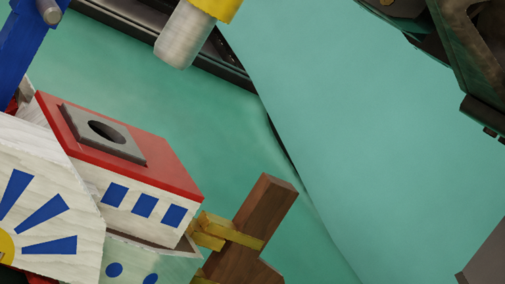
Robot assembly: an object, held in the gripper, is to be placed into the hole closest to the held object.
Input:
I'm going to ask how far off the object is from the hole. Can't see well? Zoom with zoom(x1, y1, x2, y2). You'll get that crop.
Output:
zoom(20, 0, 270, 250)
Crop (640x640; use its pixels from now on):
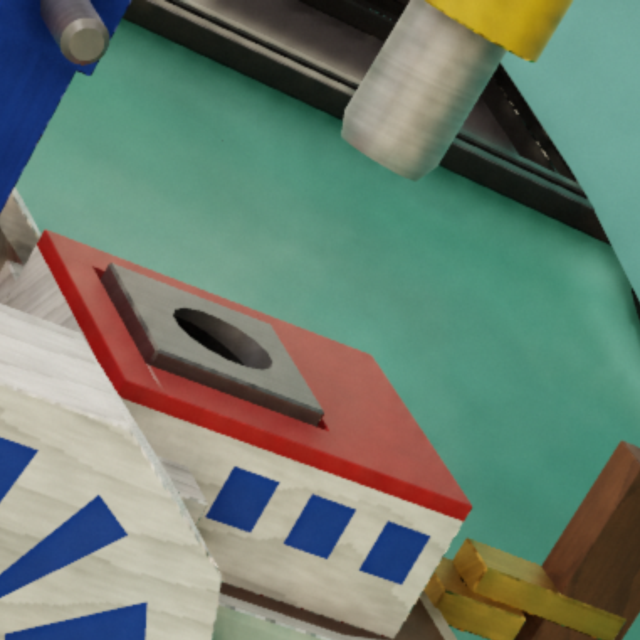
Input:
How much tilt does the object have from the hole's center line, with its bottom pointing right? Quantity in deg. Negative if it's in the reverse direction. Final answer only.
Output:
-1
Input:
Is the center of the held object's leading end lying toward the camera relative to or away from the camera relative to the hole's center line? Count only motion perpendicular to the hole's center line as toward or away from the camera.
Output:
Toward
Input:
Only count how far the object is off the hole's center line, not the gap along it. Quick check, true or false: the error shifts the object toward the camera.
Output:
True
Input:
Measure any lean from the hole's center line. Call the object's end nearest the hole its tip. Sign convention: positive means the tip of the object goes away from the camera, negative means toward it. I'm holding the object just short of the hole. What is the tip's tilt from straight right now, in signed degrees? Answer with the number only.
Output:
-7
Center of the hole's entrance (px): (222, 338)
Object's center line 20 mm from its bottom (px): (458, 25)
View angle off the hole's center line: 73°
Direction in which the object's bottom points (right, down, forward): [-0.52, 0.84, 0.13]
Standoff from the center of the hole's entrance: 32.8 mm
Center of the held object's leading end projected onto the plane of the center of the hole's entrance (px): (259, 368)
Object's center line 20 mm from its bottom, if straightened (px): (454, 26)
